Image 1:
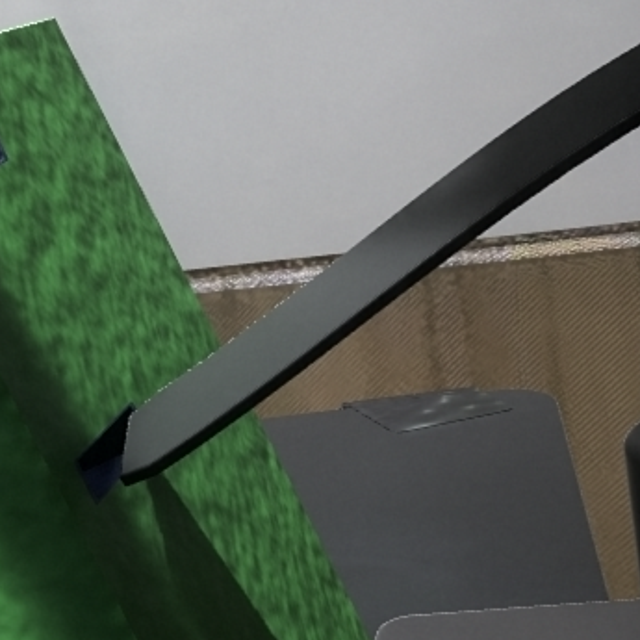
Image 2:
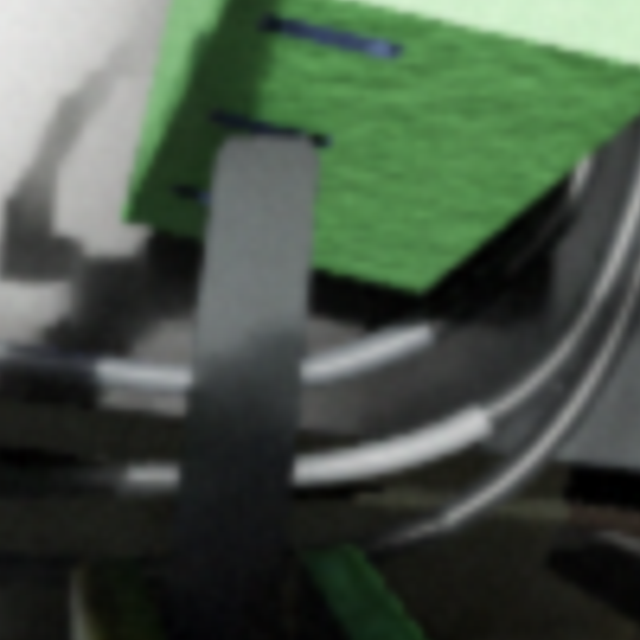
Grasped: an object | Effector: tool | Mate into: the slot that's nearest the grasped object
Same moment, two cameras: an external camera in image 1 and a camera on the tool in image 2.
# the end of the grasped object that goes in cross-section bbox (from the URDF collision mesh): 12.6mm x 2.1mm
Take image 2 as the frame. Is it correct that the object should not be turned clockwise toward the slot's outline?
No
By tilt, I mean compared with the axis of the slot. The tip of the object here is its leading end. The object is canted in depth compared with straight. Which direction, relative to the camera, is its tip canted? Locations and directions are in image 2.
Away from the camera
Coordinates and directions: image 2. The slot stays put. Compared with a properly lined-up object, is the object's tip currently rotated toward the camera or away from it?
The tip is rotated 8° away from the camera.
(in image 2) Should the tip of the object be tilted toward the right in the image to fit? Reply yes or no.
yes
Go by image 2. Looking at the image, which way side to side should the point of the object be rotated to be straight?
Right
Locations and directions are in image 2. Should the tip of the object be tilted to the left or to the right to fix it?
The tip should be tilted to the right.
